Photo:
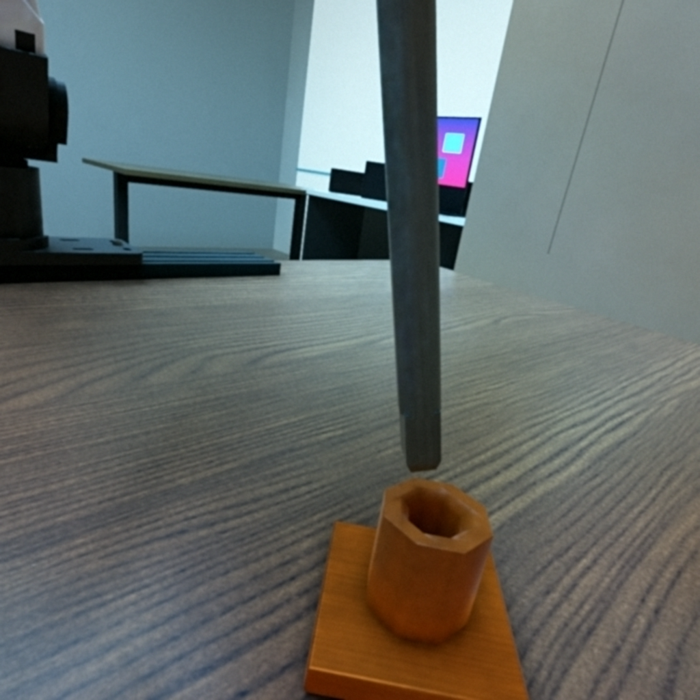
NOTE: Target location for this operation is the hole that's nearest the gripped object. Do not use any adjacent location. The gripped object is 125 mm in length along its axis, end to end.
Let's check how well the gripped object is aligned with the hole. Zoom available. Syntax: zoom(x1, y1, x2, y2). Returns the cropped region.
zoom(300, 360, 540, 600)
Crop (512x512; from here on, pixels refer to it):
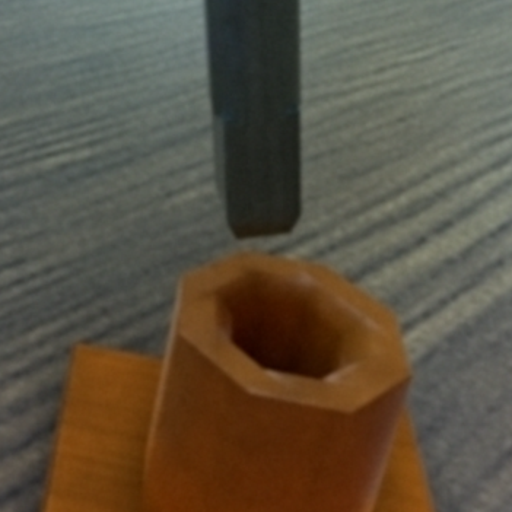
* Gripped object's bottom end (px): (258, 221)
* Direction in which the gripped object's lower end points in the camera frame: [0.09, 0.91, 0.40]
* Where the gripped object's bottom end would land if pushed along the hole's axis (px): (236, 318)
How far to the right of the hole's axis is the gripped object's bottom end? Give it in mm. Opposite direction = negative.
-6
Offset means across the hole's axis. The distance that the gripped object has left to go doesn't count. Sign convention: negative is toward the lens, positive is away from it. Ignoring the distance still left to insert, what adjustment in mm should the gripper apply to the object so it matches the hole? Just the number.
3
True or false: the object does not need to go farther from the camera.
False
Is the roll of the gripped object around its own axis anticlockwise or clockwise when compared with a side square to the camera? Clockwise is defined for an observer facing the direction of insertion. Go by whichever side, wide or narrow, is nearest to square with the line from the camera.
Anticlockwise
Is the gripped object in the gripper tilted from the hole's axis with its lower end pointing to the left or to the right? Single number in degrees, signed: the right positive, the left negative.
11
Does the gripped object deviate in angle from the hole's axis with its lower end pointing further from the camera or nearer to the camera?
Further
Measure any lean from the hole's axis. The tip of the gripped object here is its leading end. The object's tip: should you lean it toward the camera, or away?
toward
